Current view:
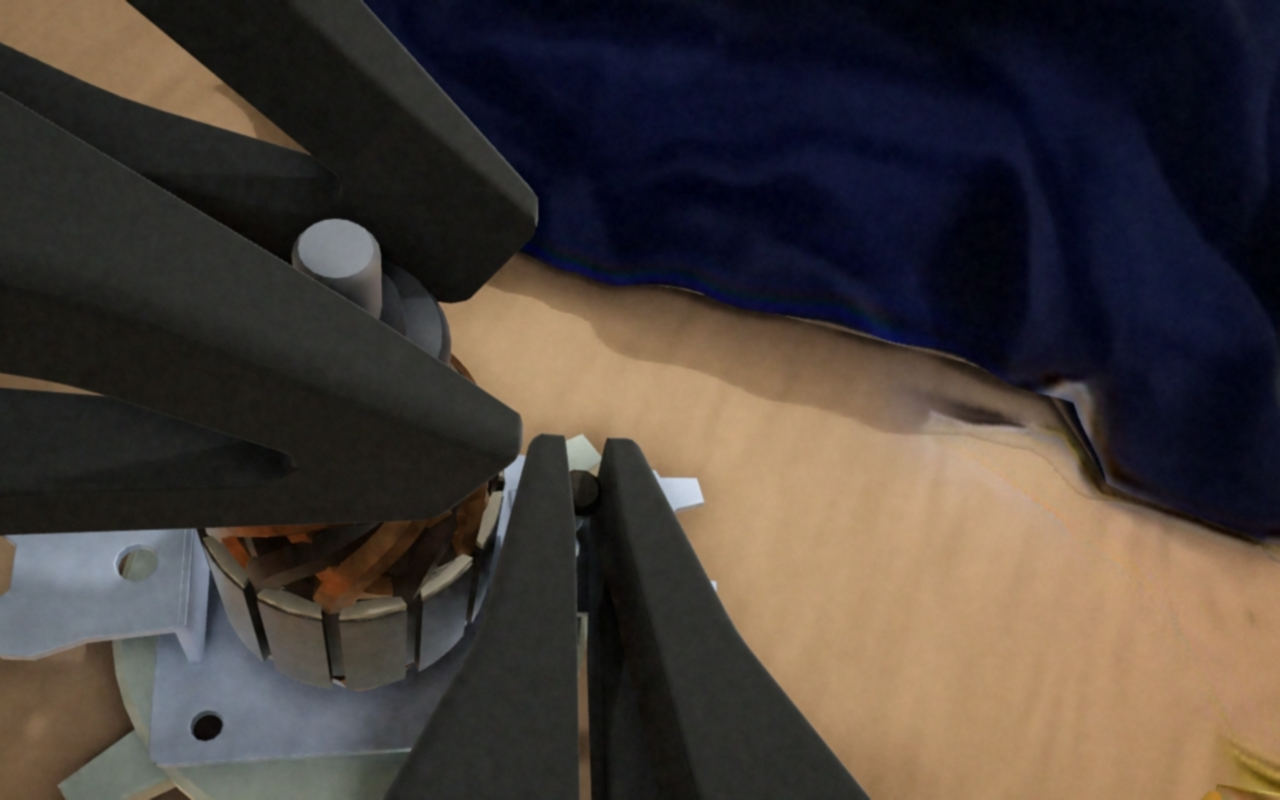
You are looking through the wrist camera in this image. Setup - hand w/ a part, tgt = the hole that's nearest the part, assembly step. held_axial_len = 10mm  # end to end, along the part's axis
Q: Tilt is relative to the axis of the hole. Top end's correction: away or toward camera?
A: away

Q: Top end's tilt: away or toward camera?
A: toward

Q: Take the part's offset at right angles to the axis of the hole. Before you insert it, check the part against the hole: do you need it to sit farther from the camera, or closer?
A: Closer
